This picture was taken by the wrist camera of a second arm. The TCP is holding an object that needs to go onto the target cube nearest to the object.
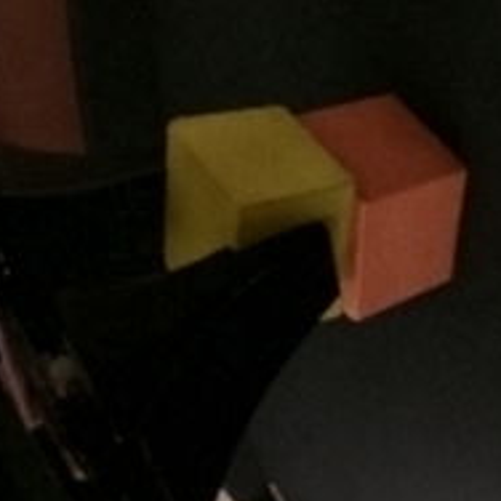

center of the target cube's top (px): (319, 220)
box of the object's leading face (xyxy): [269, 103, 358, 314]

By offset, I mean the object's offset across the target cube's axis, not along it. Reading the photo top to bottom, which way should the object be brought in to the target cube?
Toward the bottom
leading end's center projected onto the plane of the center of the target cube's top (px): (319, 205)
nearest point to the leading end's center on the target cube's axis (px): (310, 224)

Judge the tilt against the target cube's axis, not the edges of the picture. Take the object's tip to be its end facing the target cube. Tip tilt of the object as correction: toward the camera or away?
As correction, the tip should be tilted 4° toward the camera.
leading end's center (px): (310, 208)

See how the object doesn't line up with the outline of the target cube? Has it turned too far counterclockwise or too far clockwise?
counterclockwise

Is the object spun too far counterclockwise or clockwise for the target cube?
Counterclockwise
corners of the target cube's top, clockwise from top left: (288, 116), (363, 202), (355, 323), (281, 236)

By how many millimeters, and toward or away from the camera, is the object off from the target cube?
2 mm toward the camera.

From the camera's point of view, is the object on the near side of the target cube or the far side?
The near side.
